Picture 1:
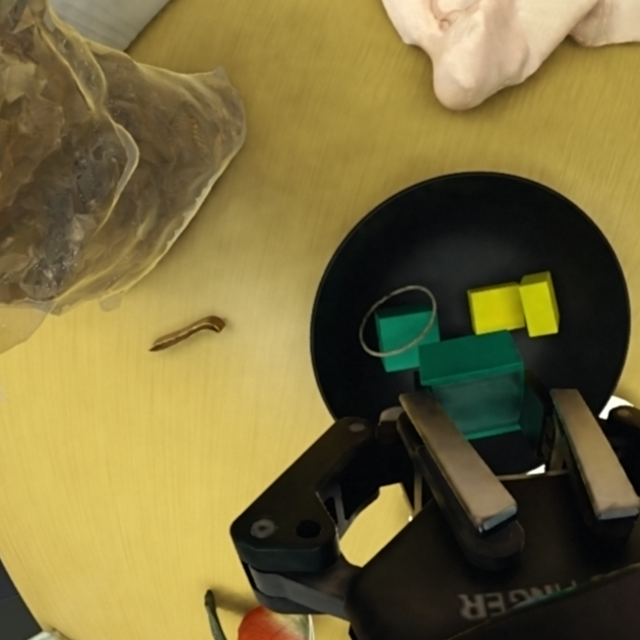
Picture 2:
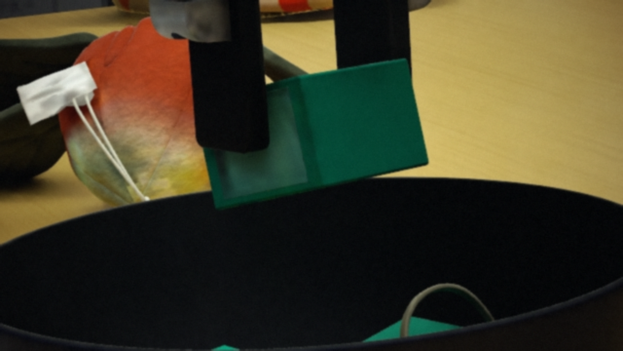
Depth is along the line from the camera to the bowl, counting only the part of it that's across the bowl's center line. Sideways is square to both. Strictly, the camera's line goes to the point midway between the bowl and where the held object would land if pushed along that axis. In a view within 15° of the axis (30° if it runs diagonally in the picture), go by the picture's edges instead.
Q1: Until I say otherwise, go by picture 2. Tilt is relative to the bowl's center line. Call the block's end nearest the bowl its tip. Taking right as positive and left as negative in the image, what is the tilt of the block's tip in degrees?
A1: 8°

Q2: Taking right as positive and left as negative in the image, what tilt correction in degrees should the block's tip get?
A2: -8°

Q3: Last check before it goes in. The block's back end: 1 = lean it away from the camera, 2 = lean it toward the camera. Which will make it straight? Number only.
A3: 2

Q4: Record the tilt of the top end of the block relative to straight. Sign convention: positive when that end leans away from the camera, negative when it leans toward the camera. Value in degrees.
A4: 12°

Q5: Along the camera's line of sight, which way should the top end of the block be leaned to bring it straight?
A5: Toward the camera

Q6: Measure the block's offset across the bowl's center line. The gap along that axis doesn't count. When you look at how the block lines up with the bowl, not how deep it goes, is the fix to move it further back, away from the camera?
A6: No

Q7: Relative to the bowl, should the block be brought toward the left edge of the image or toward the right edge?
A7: It should be brought toward the left edge.

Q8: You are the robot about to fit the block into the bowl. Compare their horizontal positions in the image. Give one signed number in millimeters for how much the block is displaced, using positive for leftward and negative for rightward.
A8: -5.0 mm

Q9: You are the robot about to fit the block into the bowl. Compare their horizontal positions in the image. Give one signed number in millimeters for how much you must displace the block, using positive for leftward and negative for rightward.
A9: +5.0 mm
